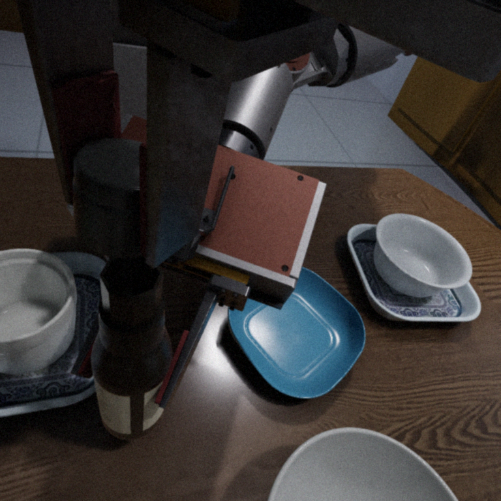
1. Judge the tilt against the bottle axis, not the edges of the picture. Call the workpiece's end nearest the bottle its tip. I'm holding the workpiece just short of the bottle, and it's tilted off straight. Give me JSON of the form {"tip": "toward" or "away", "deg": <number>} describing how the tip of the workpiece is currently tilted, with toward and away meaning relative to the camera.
{"tip": "toward", "deg": 4}

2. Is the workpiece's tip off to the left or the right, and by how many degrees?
The left, 5°

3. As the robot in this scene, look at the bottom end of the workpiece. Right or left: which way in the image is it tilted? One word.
left

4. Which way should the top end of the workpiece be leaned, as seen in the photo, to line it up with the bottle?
Left

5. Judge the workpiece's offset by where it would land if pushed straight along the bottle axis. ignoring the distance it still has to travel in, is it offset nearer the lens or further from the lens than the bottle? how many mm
nearer the lens, 3.1 mm

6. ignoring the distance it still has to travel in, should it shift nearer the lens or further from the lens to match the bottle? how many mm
further from the lens, 3.1 mm

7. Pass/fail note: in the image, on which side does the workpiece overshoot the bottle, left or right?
Left
